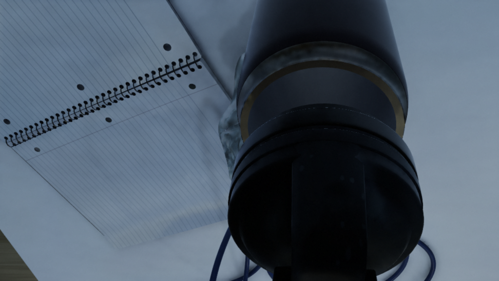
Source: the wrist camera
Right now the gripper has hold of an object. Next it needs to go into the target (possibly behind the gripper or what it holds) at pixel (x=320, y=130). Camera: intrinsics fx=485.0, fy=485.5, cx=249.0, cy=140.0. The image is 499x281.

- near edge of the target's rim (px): [319, 66]
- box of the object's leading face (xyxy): [245, 103, 402, 218]
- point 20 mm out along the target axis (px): [320, 158]
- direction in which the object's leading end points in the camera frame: [0.11, -0.64, 0.76]
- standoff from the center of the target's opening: 22.5 mm
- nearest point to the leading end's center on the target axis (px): [320, 162]
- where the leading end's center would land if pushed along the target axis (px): [321, 135]
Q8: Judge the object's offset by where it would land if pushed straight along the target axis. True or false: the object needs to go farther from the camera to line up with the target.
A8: False
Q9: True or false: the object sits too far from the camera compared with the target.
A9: True
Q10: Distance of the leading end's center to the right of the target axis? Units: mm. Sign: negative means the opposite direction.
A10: 0.6
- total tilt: 0.2°
